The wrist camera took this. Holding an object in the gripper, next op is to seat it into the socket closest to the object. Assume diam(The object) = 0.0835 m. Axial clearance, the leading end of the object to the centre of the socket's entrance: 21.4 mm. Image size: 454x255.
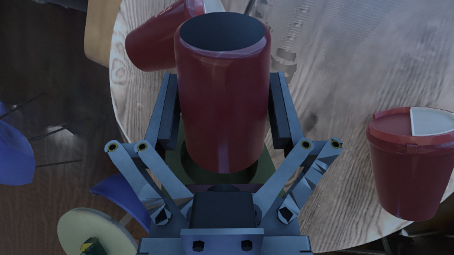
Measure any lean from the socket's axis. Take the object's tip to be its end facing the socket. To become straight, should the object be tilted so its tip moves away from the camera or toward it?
It should be tilted so its tip moves toward the camera.
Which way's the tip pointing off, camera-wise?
Away from the camera.
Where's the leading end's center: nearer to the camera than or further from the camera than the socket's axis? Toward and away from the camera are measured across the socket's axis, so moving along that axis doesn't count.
further
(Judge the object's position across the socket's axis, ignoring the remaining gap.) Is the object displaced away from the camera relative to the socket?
Yes
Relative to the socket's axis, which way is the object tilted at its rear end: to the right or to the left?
left
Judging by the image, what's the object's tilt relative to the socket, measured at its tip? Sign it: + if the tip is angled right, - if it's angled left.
12°
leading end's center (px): (225, 137)
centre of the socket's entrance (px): (220, 154)
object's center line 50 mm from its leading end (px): (224, 103)
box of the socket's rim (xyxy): [180, 124, 257, 192]
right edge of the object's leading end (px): (263, 146)
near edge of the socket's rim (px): (207, 189)
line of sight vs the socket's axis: 35 deg
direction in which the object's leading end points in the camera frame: [0.01, 0.63, 0.78]
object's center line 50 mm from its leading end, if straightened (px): (237, 102)
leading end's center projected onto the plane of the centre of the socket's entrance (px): (221, 148)
